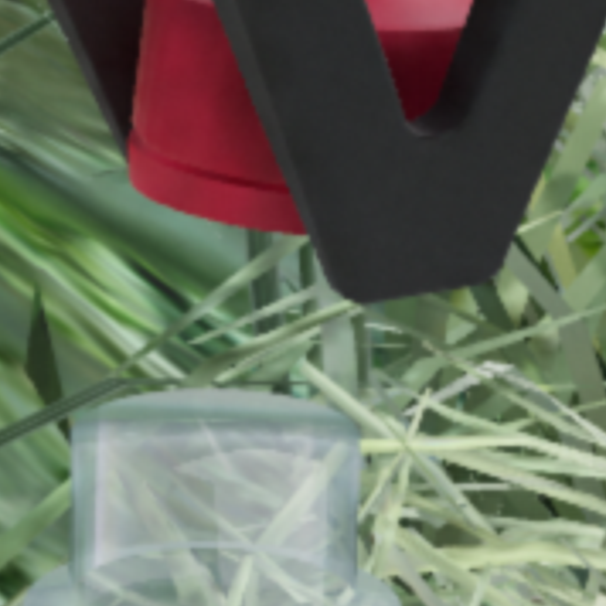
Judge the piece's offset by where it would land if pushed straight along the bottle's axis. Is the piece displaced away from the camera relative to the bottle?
Yes
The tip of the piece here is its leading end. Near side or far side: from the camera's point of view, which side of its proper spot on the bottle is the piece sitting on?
Far side
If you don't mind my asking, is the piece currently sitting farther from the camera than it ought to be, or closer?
farther
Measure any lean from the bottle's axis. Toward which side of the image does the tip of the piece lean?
Left
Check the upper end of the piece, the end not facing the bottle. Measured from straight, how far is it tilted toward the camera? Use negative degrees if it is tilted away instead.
-3°
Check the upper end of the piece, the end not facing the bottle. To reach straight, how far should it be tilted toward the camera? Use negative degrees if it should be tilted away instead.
3°
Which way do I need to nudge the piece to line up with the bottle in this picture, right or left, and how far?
Left, 7.9 mm
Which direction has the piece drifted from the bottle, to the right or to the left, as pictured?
It has drifted to the right.
